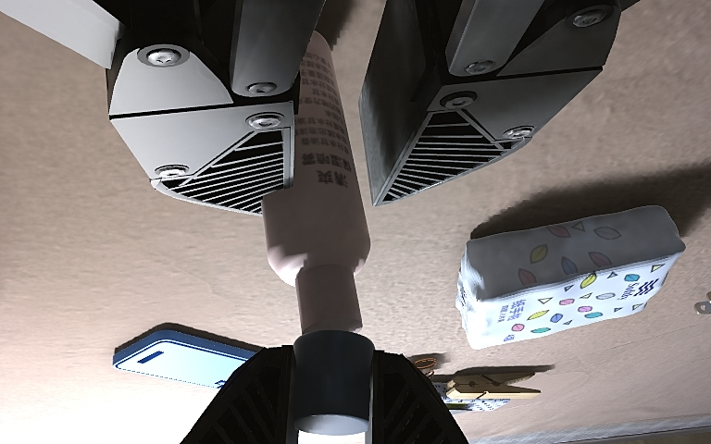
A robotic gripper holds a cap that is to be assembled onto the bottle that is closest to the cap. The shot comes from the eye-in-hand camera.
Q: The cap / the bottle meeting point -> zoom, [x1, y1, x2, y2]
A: [250, 250, 440, 440]
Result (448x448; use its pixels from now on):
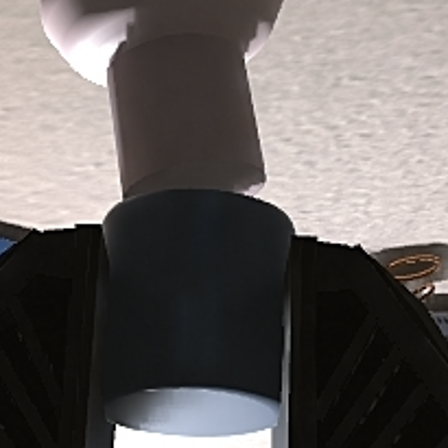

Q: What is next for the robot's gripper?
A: Tilt the cap's rear end 12 deg to the right, pivoting on its leading end. Shift the cap 0.6 mm away from the viewer. Then slide it straight on.

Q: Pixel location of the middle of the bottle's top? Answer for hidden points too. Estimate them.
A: (195, 190)

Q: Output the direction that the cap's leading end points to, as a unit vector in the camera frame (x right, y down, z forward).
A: [0.03, -0.85, 0.53]

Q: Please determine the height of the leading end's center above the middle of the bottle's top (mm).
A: 2.8 mm

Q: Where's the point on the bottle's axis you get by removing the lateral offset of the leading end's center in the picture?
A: (200, 223)

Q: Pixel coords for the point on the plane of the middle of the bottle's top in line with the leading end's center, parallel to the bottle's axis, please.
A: (193, 188)
